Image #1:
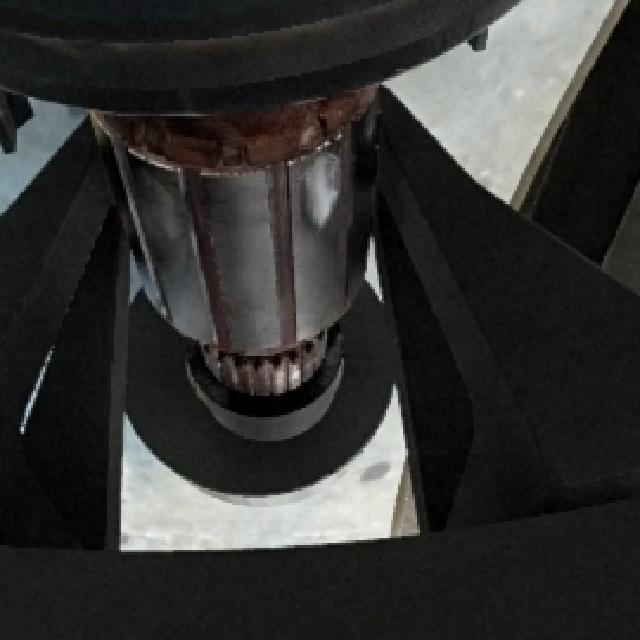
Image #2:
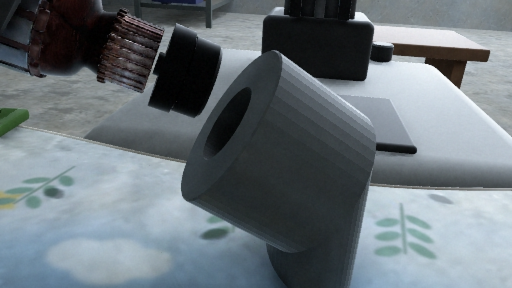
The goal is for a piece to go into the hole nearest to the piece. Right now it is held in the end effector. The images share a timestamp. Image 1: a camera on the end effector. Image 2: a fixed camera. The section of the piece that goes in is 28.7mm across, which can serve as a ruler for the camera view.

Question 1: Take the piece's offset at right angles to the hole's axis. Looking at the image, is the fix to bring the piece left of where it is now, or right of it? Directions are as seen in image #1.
The fix is to bring it left.

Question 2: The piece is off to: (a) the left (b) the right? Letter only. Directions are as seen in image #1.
b

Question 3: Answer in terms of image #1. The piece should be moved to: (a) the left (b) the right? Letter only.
a

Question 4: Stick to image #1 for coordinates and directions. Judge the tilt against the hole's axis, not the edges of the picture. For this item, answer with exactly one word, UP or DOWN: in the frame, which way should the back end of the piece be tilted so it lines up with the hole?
DOWN

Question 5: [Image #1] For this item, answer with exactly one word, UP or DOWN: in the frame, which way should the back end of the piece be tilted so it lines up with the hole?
DOWN

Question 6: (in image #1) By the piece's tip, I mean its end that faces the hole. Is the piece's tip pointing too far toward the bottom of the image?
Yes

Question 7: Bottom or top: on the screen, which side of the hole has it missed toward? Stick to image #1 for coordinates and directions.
bottom
